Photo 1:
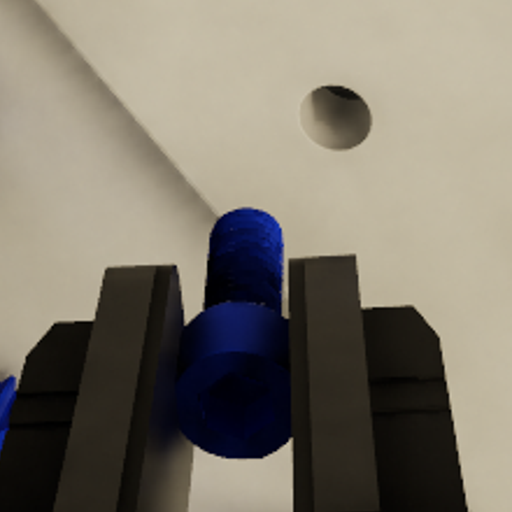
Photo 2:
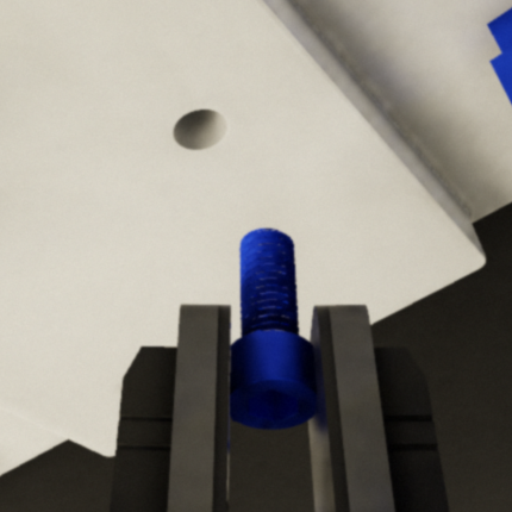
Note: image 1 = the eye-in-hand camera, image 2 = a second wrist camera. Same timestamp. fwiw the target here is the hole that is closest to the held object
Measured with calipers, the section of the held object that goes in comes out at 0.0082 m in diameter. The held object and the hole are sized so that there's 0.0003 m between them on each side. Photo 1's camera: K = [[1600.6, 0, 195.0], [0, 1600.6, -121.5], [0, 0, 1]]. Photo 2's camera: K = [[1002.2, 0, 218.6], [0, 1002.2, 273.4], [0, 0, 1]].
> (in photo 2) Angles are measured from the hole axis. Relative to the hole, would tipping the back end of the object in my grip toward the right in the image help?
Yes
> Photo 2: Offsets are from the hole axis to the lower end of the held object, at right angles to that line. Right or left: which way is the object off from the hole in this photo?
It's off to the right.
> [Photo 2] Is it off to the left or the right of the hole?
right
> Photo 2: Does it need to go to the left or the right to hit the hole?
left
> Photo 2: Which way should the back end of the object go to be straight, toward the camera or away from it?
Away from the camera, by 3°.
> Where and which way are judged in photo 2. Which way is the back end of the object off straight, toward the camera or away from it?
Toward the camera, by 3°.
